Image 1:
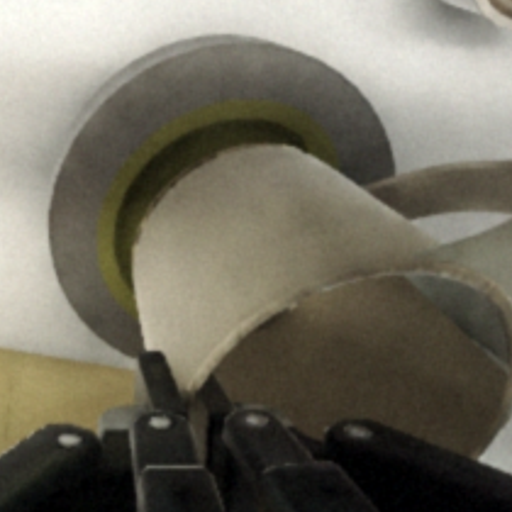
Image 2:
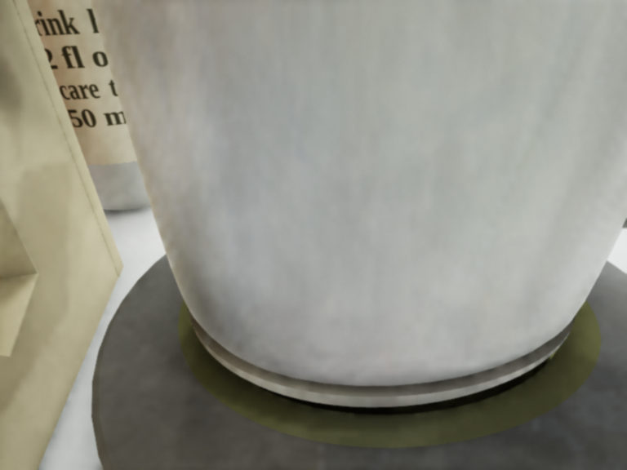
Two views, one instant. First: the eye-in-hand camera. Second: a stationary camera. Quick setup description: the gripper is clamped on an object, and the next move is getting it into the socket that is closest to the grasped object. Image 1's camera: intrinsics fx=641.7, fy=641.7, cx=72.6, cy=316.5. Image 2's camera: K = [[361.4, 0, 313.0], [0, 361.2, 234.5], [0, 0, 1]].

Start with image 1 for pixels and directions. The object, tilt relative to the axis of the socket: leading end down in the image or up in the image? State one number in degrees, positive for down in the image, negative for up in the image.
-1
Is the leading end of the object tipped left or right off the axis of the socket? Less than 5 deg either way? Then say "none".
none
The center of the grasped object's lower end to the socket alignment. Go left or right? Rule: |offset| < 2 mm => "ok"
Left
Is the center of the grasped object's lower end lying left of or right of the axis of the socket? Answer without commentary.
Right
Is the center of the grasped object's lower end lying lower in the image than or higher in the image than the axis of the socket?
Lower
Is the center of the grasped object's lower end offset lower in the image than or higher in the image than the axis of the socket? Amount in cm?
Lower, 0.46 cm
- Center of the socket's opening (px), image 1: (221, 229)
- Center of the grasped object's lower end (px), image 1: (237, 249)
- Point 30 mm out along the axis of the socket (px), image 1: (242, 261)
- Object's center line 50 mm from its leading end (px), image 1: (279, 316)
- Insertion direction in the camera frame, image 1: [-0.03, -0.49, 0.87]
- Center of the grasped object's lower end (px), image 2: (369, 270)
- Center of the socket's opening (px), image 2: (374, 285)
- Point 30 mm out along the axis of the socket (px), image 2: (378, 178)
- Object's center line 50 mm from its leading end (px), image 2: (373, 29)
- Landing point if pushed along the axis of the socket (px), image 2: (368, 300)
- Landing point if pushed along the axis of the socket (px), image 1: (231, 240)
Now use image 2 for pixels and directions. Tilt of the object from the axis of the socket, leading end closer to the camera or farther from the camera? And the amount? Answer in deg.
Farther, 1 deg
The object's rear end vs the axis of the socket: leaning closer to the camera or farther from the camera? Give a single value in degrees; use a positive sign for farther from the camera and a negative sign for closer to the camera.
-1
